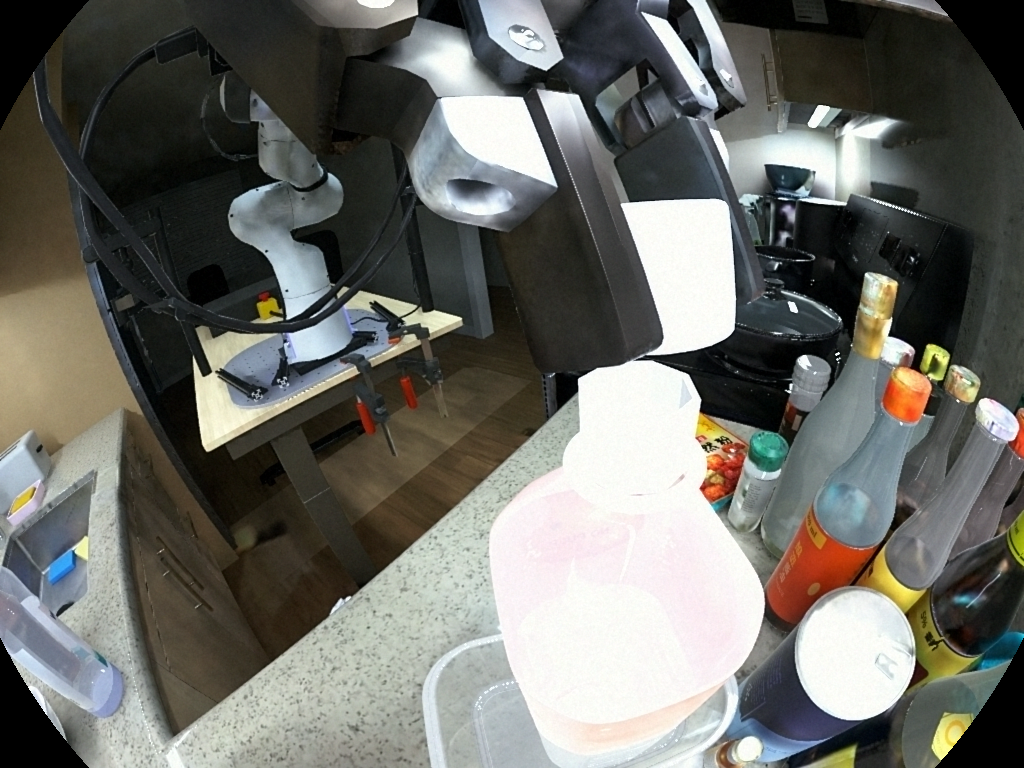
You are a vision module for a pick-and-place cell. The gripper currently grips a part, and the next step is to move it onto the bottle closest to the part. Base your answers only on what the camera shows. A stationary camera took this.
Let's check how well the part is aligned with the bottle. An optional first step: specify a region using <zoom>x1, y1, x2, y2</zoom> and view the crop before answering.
<zoom>450, 80, 860, 490</zoom>
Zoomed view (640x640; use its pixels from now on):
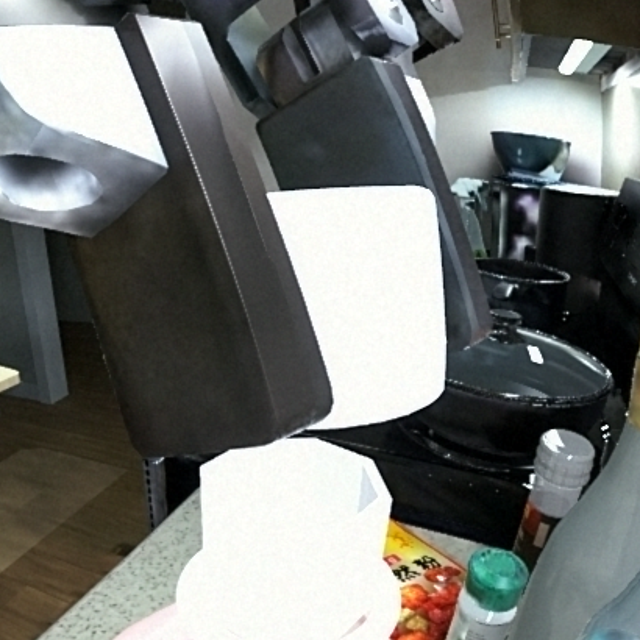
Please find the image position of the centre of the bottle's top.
(293, 482)
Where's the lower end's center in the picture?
(309, 383)
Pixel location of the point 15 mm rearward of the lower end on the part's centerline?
(301, 254)
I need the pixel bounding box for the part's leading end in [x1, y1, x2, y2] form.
[176, 350, 443, 432]
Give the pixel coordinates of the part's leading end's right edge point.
(441, 382)
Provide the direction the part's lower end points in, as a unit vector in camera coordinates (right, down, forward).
[0.15, 0.90, 0.40]
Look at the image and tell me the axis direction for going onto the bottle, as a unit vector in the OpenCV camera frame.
[0.12, 0.86, 0.49]
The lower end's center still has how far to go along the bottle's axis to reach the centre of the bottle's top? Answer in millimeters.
14.0 mm
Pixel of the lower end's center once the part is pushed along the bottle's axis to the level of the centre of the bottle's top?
(305, 486)
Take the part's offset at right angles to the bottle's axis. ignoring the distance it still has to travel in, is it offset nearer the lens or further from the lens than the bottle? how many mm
nearer the lens, 0.8 mm
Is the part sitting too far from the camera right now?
No
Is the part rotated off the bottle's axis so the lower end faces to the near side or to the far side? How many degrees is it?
5° to the near side
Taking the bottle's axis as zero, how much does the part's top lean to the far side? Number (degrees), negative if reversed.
5
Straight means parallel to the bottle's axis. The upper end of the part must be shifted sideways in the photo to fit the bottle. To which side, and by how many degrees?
Right, 3°
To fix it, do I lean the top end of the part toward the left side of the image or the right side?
Right side
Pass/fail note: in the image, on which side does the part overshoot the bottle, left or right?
Right
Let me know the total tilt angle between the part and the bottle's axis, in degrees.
6
